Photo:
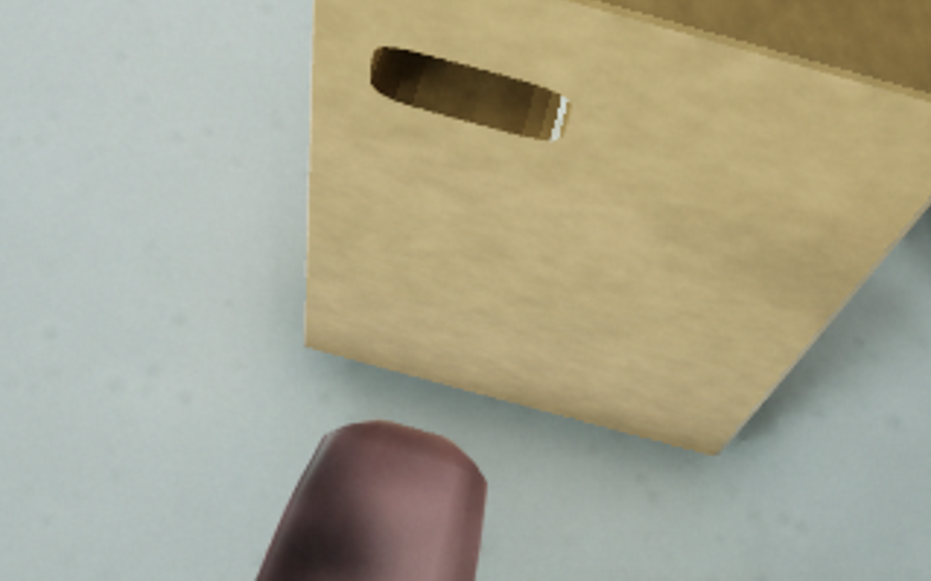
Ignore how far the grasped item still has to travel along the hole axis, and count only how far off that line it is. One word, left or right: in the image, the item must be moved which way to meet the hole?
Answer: left
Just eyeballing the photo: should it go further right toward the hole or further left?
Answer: It should go further left.
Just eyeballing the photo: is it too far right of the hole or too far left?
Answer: It's too far right.
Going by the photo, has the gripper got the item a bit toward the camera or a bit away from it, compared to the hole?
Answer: A bit away from the camera, 5 mm.
